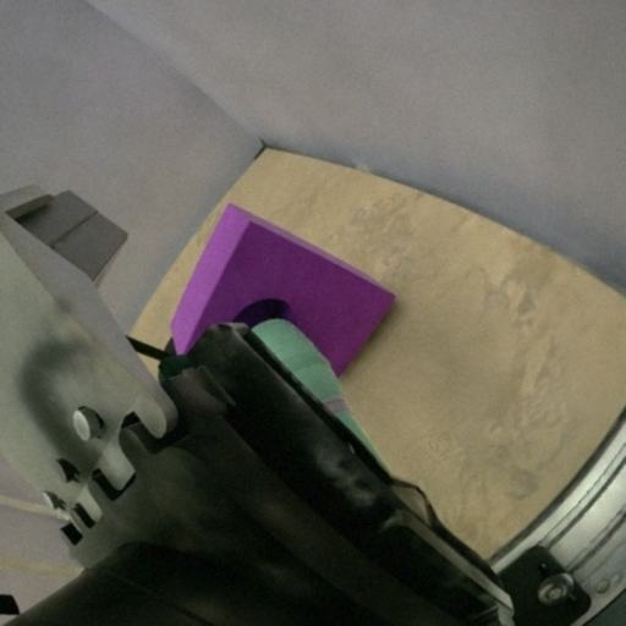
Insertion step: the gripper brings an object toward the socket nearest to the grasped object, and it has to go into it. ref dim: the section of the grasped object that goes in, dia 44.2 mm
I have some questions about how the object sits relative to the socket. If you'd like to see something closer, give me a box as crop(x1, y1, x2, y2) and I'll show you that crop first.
crop(180, 230, 330, 380)
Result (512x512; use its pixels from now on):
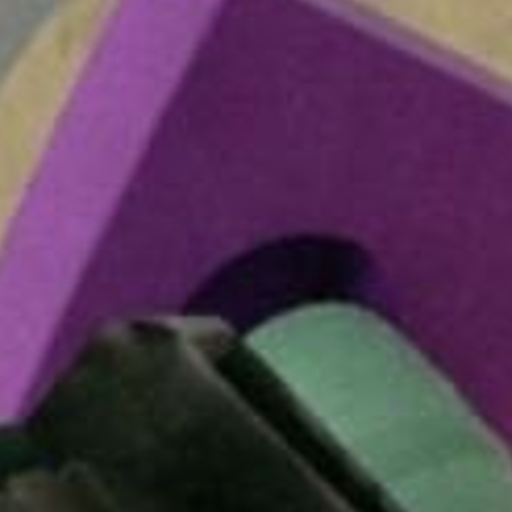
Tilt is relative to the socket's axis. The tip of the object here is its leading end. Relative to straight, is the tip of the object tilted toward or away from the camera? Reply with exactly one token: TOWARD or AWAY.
TOWARD
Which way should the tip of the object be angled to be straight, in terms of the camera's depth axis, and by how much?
Away from the camera, 8°
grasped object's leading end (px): [293, 367]
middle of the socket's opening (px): [285, 345]
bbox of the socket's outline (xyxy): [163, 233, 400, 444]
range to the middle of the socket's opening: 19.5 cm
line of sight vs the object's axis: 53°
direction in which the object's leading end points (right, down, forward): [-0.49, -0.65, 0.59]
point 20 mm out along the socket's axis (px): [329, 412]
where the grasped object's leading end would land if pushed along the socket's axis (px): [281, 348]
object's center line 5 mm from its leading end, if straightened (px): [304, 384]
